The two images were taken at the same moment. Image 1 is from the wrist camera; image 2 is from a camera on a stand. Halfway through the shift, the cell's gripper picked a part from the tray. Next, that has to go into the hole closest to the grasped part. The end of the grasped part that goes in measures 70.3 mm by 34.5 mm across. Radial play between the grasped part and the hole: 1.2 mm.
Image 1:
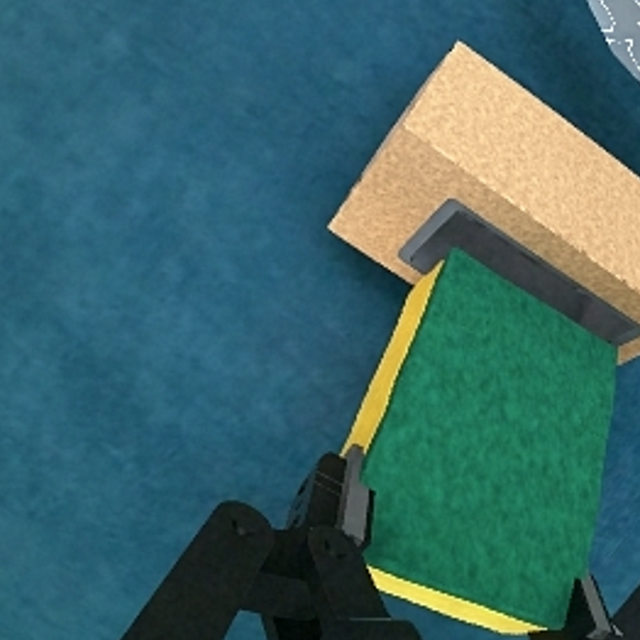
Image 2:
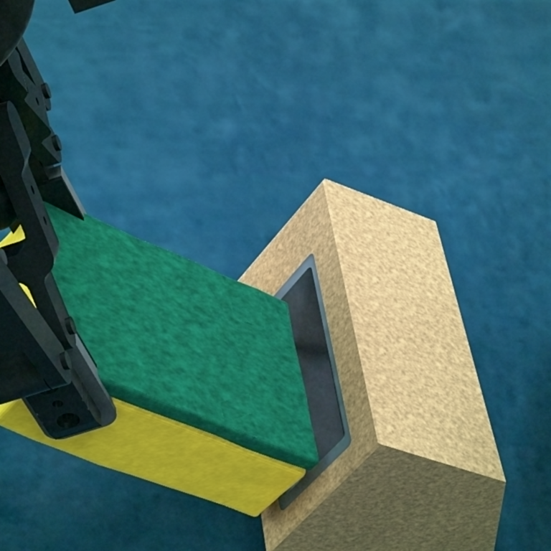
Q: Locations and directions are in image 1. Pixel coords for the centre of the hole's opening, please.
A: [520, 294]
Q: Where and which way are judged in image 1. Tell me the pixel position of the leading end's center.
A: [513, 319]
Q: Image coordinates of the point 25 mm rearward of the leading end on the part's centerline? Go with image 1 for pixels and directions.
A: [497, 378]
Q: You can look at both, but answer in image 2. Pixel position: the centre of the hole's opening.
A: [296, 380]
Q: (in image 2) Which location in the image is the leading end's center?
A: [274, 408]
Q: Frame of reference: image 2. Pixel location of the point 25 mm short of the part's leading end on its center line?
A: [213, 384]
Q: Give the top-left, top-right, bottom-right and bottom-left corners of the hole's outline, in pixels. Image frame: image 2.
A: [311, 264], [345, 435], [280, 501], [253, 330]
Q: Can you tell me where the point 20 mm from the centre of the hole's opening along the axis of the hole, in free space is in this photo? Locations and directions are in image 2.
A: [244, 363]
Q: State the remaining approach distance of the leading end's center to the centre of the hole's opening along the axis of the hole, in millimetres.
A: 2.7 mm
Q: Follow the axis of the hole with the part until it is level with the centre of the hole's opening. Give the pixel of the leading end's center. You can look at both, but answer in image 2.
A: [281, 410]
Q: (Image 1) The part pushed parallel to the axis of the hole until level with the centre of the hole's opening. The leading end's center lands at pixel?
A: [515, 313]
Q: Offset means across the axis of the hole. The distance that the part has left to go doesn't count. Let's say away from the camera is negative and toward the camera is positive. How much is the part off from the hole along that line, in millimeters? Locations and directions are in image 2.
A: -3.4 mm
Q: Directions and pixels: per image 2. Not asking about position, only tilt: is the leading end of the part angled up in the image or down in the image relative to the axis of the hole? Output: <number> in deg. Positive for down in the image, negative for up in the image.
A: 4
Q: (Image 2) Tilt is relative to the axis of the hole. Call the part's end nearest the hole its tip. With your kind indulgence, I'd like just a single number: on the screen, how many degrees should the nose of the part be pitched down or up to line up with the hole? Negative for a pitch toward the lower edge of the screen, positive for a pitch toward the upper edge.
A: +4°
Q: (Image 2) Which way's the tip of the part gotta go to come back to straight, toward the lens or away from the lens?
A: Toward
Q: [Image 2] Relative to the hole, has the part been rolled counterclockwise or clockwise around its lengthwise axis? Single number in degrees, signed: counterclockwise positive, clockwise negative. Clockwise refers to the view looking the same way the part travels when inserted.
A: 1
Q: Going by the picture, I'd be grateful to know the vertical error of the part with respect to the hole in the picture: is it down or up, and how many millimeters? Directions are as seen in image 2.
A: Down, 11.1 mm
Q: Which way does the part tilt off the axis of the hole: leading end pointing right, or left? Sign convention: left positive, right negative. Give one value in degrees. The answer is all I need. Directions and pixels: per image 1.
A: 2
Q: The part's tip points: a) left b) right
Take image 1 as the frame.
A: a
